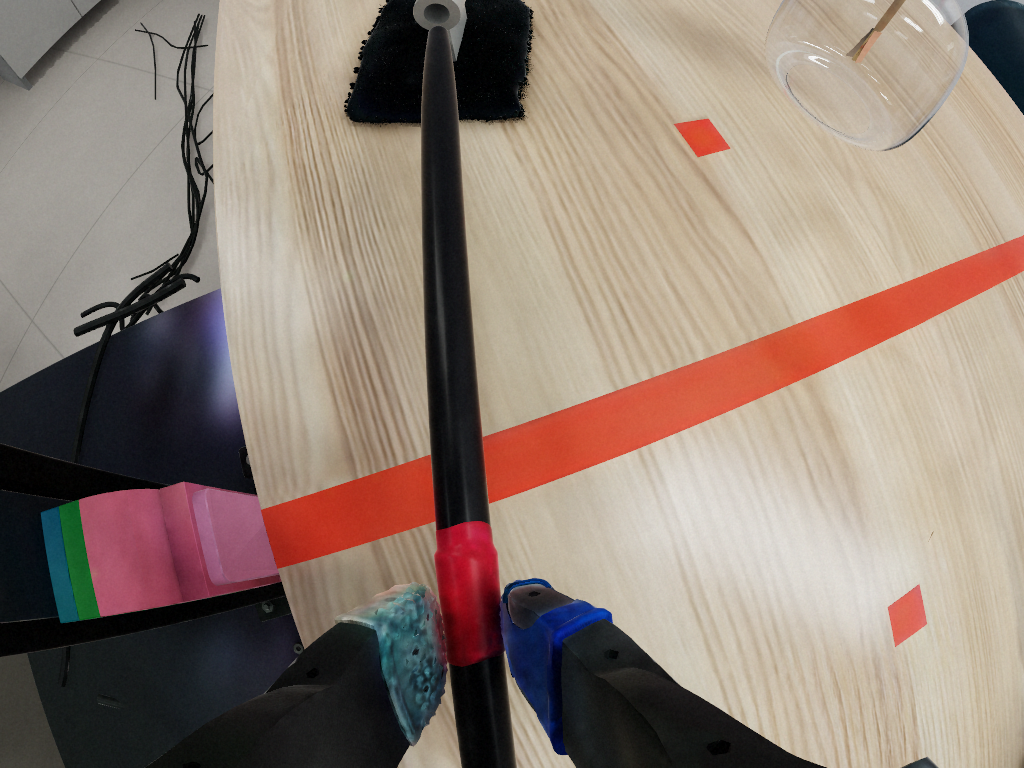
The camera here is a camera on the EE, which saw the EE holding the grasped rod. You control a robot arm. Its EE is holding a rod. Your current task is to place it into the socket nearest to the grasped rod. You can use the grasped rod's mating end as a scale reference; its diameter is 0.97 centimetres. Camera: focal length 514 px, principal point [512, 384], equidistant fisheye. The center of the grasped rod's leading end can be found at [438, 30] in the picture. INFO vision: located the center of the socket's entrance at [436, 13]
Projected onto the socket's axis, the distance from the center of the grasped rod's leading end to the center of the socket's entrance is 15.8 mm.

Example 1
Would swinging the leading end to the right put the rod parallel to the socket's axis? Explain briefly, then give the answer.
Leading end at [438, 30]
50 mm back along its center line: [439, 111]
If it were straight, that would be at [411, 118]
The difference has a component of 23.9 px to the right
At about 3.12 px/mm, that's 23.9 / 3.12 = 7.7 mm
Its back end leans asin(7.7 / 50) = 9° that way, so its leading end points to the left
Final answer: Yes
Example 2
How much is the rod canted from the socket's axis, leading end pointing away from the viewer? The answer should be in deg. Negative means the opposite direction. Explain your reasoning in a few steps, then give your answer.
Leading end at [438, 30]
50 mm back along its center line: [439, 111]
If it were straight, that would be at [411, 118]
The difference has a component of 11.4 px toward the viewer
At about 2.12 px/mm, that's 11.4 / 2.12 = 5.4 mm
Its back end leans asin(5.4 / 50) = 6° that way, so its leading end points away from the viewer
Final answer: 6
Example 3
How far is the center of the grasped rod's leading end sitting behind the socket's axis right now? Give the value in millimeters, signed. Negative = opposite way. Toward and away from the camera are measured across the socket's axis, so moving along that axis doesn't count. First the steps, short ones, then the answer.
Leading end at [438, 30], socket at [436, 13]
Gap along the axis ≈ 15.8 mm
Pushed straight in, it lands at [444, 9]
Its miss has a component of 6.1 px toward the viewer
Scale that way ≈ 1.93 px/mm
Offset = 6.1 / 1.93 = 3.2 mm
Final answer: -3.2
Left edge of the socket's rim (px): [423, 10]
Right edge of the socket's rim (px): [449, 17]
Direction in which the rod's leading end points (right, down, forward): [-0.10, -0.94, 0.31]
